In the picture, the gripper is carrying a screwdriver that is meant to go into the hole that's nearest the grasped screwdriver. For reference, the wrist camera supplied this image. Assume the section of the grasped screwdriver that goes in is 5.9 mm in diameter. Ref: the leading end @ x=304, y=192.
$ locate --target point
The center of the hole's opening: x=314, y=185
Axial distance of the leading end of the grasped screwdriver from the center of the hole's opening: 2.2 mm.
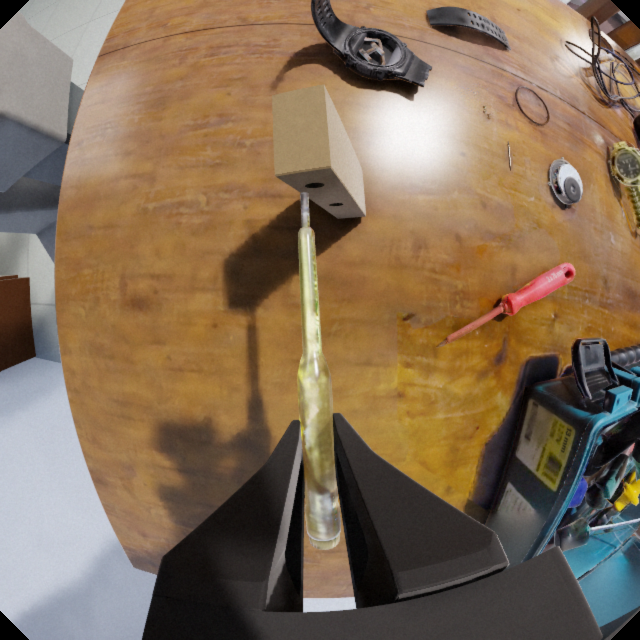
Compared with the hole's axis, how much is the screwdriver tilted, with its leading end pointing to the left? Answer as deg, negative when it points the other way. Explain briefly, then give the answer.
Leading end at x=304, y=192
50 mm back along its center line: x=311, y=329
If it were straight, that would be at x=313, y=326
The difference has a component of 1.6 px to the left
At about 2.77 px/mm, that's 1.6 / 2.77 = 0.6 mm
Its back end leans asin(0.6 / 50) = 1° that way, so its leading end points to the right
Answer: -1
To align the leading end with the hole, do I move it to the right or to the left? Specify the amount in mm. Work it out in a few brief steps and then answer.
Leading end at x=304, y=192, hole at x=314, y=185
Gap along the axis ≈ 2.2 mm
Pushed straight in, it lands at x=303, y=187
Its miss has a component of 10.9 px to the left
Scale that way ≈ 2.75 px/mm
Offset = 10.9 / 2.75 = 4.0 mm
Answer: right, 4.0 mm
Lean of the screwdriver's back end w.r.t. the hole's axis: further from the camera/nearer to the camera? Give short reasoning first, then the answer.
If it were straight, the screwdriver would be seen about 76° from end-on
It's seen about 67° from end-on
Its back end leans 76 - 67 = 9° nearer to the camera, so its leading end points further from the camera
Answer: nearer
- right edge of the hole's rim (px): x=324, y=184
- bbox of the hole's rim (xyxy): [304, 182, 324, 188]
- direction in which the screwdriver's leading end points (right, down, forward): [-0.05, -1.00, -0.03]
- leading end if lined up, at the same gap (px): x=315, y=191
